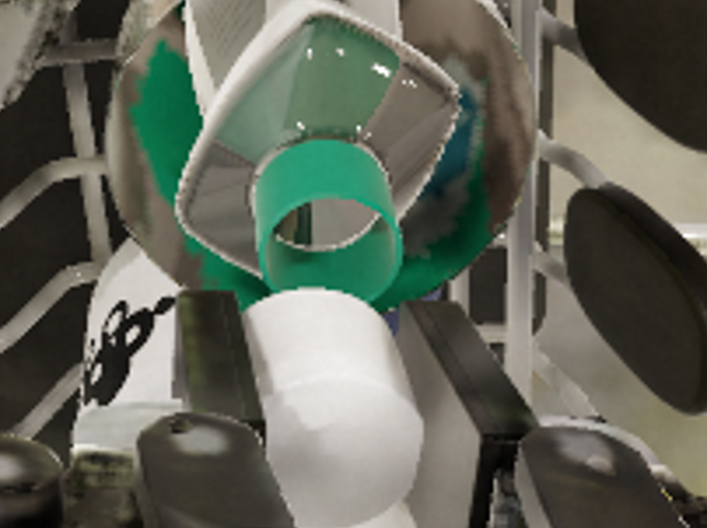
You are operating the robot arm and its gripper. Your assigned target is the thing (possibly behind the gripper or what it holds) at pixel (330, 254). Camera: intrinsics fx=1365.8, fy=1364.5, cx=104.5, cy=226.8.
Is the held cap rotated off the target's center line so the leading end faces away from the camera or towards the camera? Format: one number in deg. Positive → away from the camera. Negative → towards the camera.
1
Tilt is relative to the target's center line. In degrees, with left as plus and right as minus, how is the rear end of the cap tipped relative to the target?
-5°
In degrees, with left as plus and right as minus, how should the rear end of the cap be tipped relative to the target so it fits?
+5°
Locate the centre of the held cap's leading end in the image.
(303, 366)
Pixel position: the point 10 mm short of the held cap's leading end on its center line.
(316, 415)
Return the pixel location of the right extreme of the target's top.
(403, 245)
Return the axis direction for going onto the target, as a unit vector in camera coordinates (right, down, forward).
[0.06, -0.51, 0.86]
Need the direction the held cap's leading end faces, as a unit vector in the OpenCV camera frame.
[-0.02, -0.49, 0.87]
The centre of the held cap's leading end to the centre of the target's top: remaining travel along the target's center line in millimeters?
24.5 mm
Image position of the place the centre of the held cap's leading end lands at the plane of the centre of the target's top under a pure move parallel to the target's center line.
(292, 262)
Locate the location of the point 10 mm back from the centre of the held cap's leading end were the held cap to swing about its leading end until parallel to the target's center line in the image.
(309, 417)
